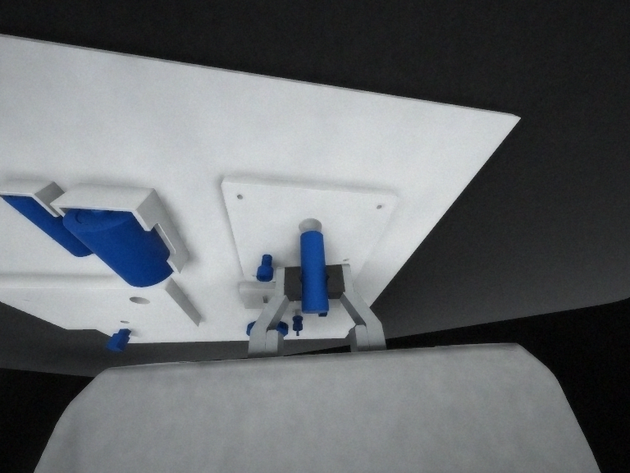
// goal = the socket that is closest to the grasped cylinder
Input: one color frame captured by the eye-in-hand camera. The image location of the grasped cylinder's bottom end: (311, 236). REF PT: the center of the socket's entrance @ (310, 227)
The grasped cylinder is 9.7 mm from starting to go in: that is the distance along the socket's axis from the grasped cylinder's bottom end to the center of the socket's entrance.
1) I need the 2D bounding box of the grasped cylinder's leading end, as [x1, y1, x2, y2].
[300, 230, 323, 241]
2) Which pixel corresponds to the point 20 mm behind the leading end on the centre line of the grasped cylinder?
(313, 263)
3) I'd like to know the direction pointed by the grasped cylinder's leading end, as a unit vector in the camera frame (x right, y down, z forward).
[-0.05, -0.88, 0.47]
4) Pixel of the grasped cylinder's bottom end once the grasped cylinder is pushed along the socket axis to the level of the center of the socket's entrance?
(311, 226)
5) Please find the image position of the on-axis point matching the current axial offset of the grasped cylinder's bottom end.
(310, 237)
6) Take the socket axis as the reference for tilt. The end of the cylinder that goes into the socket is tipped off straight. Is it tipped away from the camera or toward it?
toward
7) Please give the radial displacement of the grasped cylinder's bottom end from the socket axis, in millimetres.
1 mm
